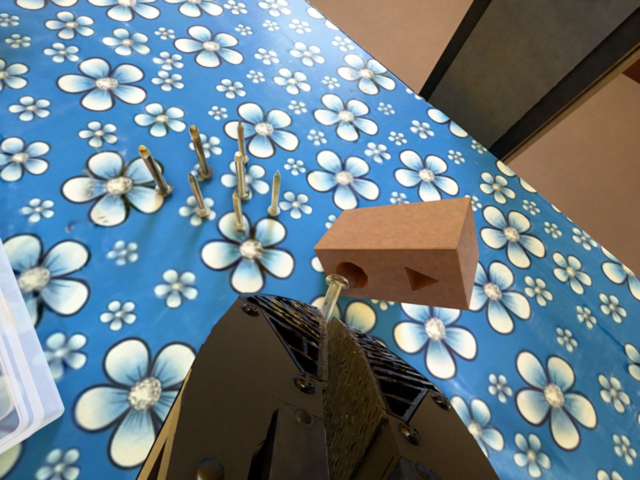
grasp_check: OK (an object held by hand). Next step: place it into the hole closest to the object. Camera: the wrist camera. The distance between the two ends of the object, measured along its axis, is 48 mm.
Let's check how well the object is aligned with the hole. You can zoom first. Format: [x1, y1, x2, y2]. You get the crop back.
[280, 250, 380, 350]
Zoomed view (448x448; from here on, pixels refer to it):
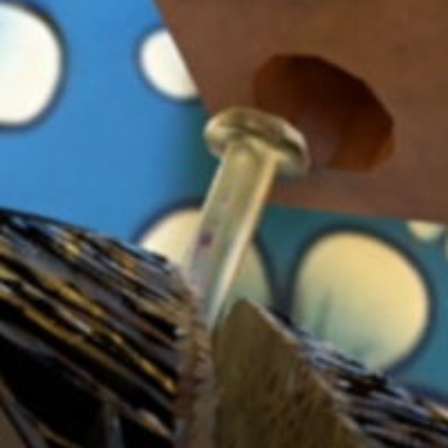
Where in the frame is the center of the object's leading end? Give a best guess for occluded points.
[264, 126]
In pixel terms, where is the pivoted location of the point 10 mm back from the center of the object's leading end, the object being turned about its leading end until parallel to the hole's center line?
[221, 193]
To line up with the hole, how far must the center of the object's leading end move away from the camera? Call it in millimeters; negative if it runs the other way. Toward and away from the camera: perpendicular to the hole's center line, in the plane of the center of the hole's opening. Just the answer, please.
-6
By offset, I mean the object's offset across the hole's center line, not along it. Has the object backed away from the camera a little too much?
Yes
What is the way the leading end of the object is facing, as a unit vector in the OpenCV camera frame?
[0.36, -0.76, 0.53]
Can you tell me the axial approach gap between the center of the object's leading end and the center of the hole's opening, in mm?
1 mm
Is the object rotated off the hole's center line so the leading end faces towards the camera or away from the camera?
Towards
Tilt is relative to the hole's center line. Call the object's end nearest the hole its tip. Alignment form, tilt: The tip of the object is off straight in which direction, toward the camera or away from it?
The tip is off straight by 9° toward the camera.
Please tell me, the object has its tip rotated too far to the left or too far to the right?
Too far to the left.
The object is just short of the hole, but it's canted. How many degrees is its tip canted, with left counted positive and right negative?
+10°
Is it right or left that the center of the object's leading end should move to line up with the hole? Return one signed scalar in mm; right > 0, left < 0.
4
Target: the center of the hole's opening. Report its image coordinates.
[321, 114]
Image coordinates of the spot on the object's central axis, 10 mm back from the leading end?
[233, 208]
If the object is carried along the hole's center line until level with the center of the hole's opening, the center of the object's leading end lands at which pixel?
[268, 121]
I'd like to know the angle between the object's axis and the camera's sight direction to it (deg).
63°
